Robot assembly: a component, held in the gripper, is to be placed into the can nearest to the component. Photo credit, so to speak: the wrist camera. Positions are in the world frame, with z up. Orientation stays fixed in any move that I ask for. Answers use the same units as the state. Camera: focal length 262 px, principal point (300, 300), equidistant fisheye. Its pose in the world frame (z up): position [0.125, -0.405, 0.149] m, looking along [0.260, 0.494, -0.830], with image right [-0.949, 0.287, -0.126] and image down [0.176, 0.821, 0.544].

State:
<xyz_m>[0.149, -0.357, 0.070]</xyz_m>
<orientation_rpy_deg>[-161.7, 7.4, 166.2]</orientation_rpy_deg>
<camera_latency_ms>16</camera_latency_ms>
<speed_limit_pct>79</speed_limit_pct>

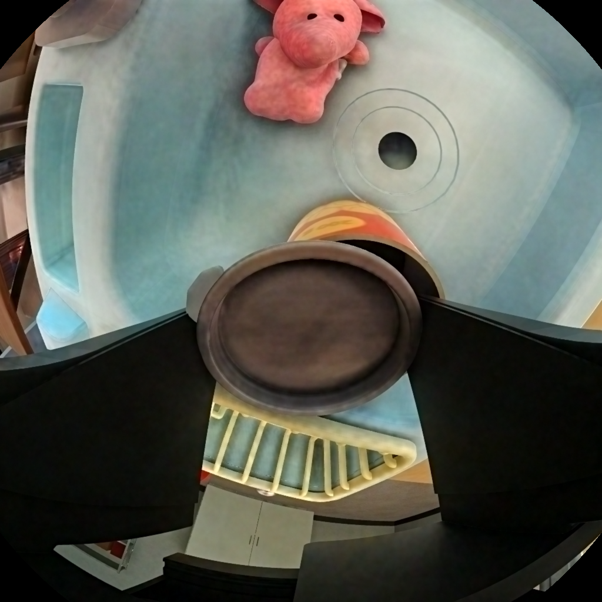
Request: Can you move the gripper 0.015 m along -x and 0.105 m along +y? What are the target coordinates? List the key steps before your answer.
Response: Now at [0.149, -0.357, 0.070]
Move by [-0.015, 0.105, 0.000]
x: 0.149 - 0.015 = 0.134
y: -0.357 + 0.105 = -0.252
z: 0.070 + 0.000 = 0.070
=> [0.134, -0.252, 0.070]
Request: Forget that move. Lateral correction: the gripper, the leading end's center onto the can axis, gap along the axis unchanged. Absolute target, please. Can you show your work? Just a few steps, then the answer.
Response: Now at [0.149, -0.357, 0.070]
Move by [-0.013, 0.003, 0.000]
x: 0.149 - 0.013 = 0.136
y: -0.357 + 0.003 = -0.354
z: 0.070 + 0.000 = 0.070
=> [0.136, -0.354, 0.070]
